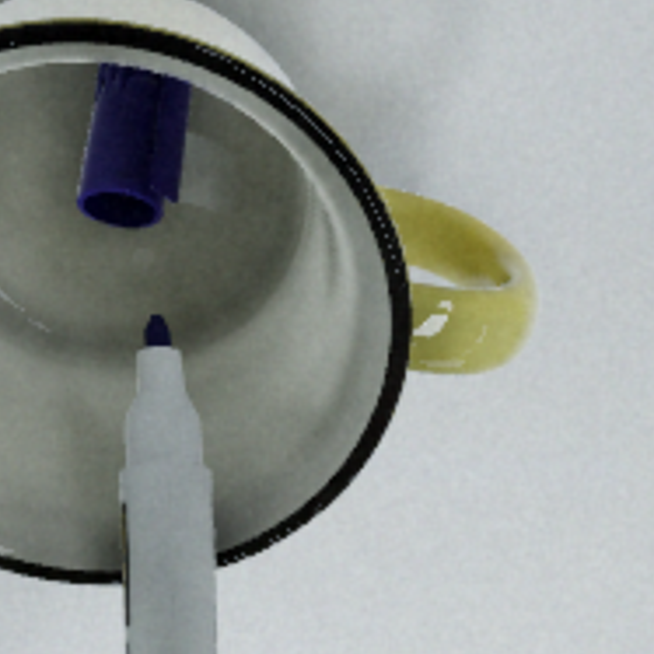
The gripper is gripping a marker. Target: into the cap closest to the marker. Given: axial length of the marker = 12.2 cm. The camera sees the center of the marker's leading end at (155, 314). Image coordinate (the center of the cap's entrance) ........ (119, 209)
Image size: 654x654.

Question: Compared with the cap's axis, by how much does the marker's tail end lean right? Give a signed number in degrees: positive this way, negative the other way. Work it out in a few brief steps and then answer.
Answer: Leading end at (155, 314)
50 mm back along its center line: (169, 602)
If it were straight, that would be at (109, 599)
The difference has a component of 59.2 px right
At about 6.23 px/mm, that's 59.2 / 6.23 = 9.5 mm
Its tail end leans asin(9.5 / 50) = 11° that way, so its leading end points left
=> +11
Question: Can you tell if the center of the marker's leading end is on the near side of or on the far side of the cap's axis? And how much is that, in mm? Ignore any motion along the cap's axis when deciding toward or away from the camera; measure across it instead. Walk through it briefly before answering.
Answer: Leading end at (155, 314), cap at (119, 209)
Gap along the axis ≈ 21.9 mm
Pushed straight in, it lands at (172, 204)
Its miss has a component of 13.9 px to the near side
Scale that way ≈ 2.53 px/mm
Offset = 13.9 / 2.53 = 5.5 mm
=> 5.5 mm to the near side
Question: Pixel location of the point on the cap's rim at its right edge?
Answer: (156, 216)
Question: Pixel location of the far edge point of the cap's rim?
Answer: (117, 225)
